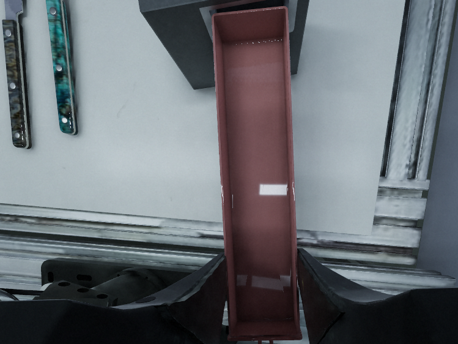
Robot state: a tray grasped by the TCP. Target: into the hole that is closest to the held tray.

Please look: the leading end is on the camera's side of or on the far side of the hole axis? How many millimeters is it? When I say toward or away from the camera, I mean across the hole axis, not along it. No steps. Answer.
Far side, 0.1 mm
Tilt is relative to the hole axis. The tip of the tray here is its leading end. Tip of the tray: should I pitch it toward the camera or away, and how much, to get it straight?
Toward, 4.1°
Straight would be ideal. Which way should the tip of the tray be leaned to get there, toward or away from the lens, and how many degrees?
Toward the lens, 4.1°
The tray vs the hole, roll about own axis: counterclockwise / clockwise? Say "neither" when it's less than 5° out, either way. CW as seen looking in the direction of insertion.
neither
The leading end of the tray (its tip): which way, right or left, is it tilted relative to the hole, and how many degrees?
Right, 3.3°
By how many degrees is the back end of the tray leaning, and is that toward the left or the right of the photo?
3.3°, toward the left.
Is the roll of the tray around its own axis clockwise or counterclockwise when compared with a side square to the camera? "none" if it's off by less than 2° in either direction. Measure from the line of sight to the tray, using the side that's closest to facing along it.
Counterclockwise
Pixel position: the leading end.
(251, 26)
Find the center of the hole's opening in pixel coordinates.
(250, 21)
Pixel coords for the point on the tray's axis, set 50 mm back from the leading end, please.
(254, 105)
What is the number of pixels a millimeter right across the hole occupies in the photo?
1.6
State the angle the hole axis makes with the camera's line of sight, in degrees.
52.3°
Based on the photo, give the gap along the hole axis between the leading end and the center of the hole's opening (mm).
2.8 mm
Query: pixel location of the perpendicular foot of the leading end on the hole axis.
(251, 25)
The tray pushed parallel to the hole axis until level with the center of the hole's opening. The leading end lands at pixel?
(250, 21)
